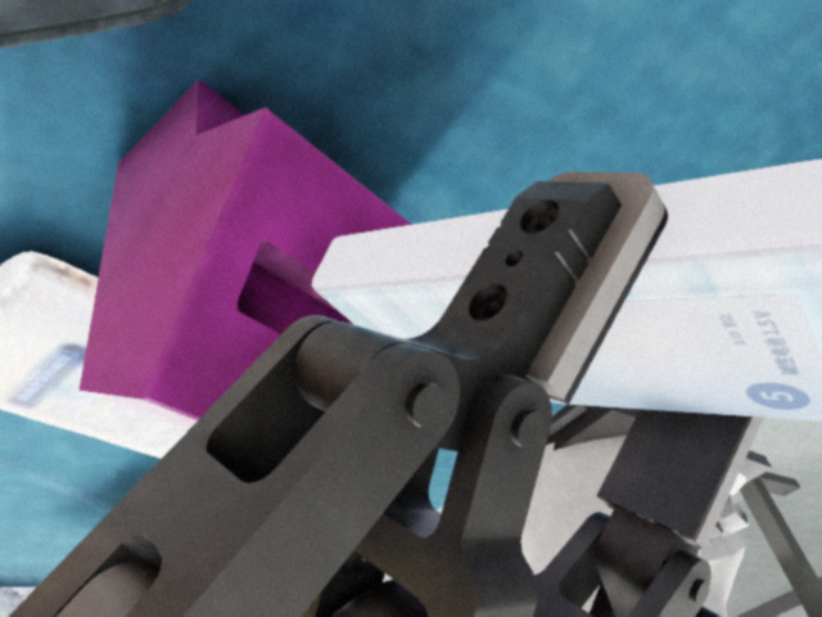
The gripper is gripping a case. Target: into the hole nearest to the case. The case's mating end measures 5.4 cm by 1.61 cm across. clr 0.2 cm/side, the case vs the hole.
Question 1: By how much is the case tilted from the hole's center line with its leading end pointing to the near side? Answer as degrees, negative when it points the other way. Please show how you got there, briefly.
If it were straight, the case would be seen about 44° from end-on
It's seen about 45° from end-on
Its tail end leans 45 - 44 = 1° to the far side, so its leading end points to the near side
=> 1
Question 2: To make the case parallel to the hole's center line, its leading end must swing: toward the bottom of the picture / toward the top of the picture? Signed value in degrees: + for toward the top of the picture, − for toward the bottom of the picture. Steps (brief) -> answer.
Leading end at (386, 321)
50 mm back along its center line: (551, 318)
If it were straight, that would be at (549, 317)
The difference has a component of 0.4 px toward the bottom of the picture
At about 4.68 px/mm, that's 0.4 / 4.68 = 0.1 mm
Its tail end leans asin(0.1 / 50) = 0° that way
=> 0
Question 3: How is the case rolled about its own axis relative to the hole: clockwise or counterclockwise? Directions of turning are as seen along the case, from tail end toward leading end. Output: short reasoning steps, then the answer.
Across its leading end, its midline runs from (375, 345) to (397, 297)
Matched to the hole, that would run from (377, 347) to (394, 295)
So it's rolled about 9° clockwise
=> clockwise
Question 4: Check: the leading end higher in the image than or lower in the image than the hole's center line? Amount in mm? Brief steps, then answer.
Leading end at (386, 321), hole at (330, 320)
Gap along the axis ≈ 18.4 mm
Pushed straight in, it lands at (340, 322)
Its miss has a component of 1.6 px toward the bottom of the picture
Scale that way ≈ 3.56 px/mm
Offset = 1.6 / 3.56 = 0.4 mm
=> lower, 0.4 mm
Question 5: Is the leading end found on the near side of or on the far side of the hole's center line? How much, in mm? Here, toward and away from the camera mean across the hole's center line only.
far side, 3.8 mm
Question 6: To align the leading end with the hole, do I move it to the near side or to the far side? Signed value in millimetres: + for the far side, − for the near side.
-3.8
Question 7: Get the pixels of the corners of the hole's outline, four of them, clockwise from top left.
(262, 238), (406, 329), (388, 390), (234, 309)
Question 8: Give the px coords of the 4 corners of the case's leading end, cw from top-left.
(332, 235), (451, 349), (432, 395), (305, 286)
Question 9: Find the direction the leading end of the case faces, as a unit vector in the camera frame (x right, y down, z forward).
[-0.73, 0.03, 0.68]
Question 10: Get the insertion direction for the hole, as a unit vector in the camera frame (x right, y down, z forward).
[-0.72, 0.03, 0.69]
